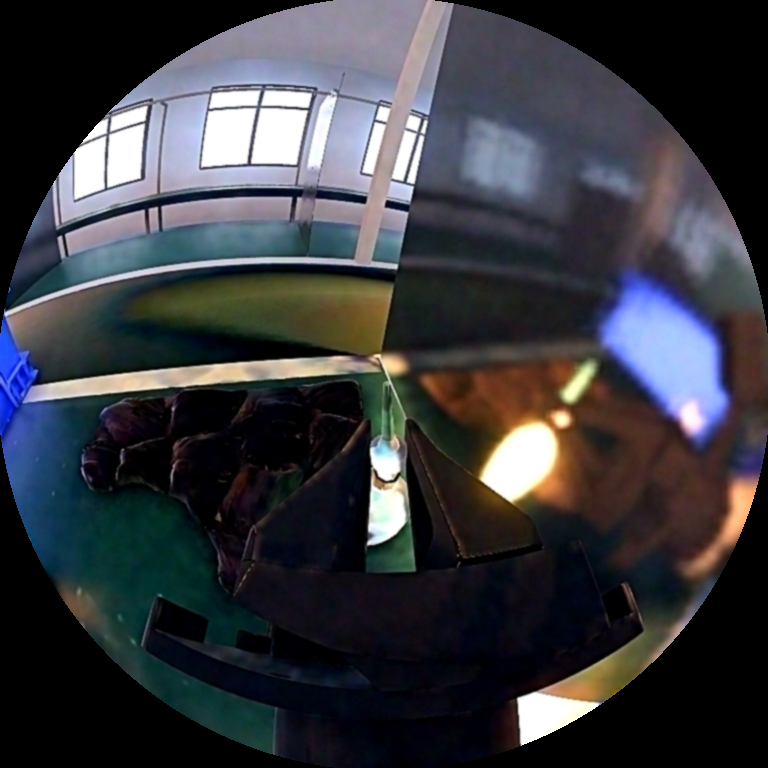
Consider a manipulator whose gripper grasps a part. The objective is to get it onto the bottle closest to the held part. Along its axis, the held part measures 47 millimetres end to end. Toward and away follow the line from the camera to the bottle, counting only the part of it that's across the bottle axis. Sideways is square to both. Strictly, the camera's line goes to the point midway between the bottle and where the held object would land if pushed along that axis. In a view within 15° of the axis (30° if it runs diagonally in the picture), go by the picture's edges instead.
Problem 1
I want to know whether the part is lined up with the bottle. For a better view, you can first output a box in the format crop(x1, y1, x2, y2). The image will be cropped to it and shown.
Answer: crop(330, 360, 450, 480)
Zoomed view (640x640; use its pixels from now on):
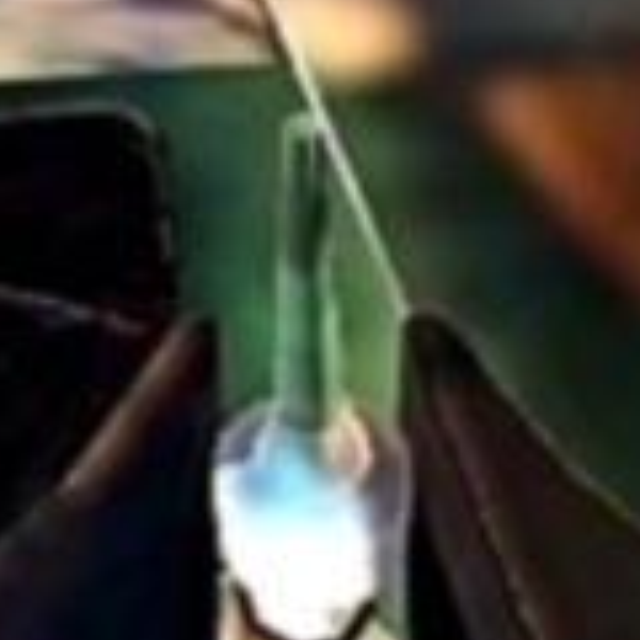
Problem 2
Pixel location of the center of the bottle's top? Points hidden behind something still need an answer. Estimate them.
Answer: [304, 594]
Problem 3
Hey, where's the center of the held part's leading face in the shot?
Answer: [313, 530]
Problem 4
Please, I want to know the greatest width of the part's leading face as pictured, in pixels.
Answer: 195 px
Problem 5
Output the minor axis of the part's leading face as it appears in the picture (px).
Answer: 166 px
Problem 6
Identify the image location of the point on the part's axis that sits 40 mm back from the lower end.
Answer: [304, 203]
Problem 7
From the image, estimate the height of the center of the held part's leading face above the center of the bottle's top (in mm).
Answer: 2.3 mm
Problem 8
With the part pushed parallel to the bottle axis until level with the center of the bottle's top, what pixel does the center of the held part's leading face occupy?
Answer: [307, 544]
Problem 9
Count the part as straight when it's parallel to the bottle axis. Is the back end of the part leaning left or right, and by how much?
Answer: Left, 13°
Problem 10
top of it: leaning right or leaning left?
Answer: left
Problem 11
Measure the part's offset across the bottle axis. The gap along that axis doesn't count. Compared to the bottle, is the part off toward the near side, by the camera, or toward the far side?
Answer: Toward the far side, 4.6 mm.
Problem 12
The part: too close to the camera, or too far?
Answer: Too far
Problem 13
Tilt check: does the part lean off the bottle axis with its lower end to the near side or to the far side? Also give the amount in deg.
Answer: far side, 6°
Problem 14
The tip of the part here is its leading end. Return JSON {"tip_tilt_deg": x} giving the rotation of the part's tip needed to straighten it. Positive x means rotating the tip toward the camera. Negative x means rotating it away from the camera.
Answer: {"tip_tilt_deg": 6}
